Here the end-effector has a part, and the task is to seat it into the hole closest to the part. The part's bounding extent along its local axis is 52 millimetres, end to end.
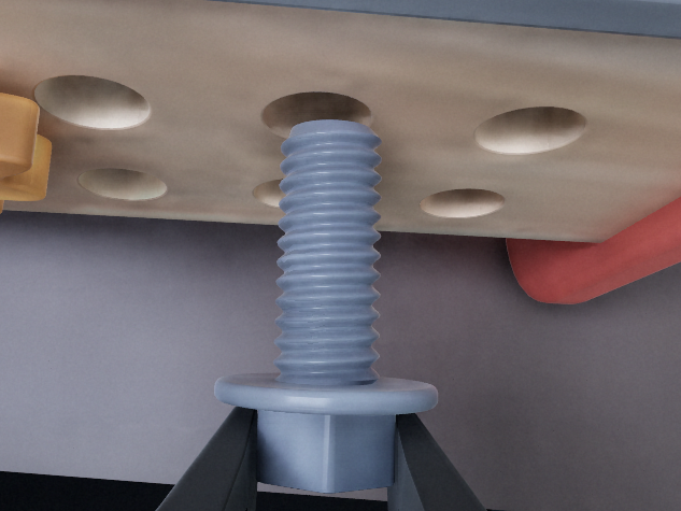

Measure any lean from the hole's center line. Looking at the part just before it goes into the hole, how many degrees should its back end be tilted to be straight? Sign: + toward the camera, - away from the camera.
+11°
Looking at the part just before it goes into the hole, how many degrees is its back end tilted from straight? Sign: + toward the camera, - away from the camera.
-11°
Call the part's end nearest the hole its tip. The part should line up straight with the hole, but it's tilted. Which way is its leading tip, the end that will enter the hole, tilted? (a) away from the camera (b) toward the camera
b
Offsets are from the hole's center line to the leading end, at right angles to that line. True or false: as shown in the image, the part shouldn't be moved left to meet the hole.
False
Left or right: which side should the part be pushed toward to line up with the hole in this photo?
left
